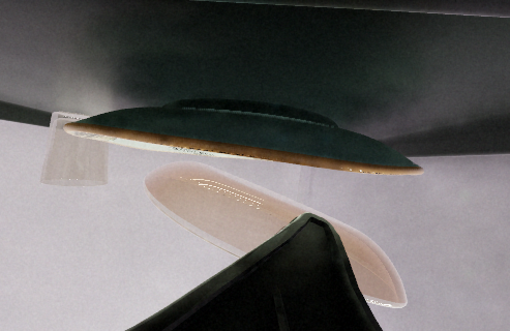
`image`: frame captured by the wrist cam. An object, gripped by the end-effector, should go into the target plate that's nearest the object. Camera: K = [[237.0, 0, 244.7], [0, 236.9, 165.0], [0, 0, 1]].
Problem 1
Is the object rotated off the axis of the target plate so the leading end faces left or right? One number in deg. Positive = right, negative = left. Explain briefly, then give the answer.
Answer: Leading end at (272, 192)
20 mm back along its center line: (260, 222)
If it were straight, that would be at (269, 224)
The difference has a component of 9.4 px left
At about 1.6 px/mm, that's 9.4 / 1.6 = 5.9 mm
Its back end leans asin(5.9 / 20) = 17° that way, so its leading end points right
Final answer: 17
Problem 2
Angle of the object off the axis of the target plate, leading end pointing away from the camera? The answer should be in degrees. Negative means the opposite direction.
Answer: 4
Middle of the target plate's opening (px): (239, 153)
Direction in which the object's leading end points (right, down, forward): [0.39, -0.92, 0.03]
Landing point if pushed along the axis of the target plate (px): (276, 155)
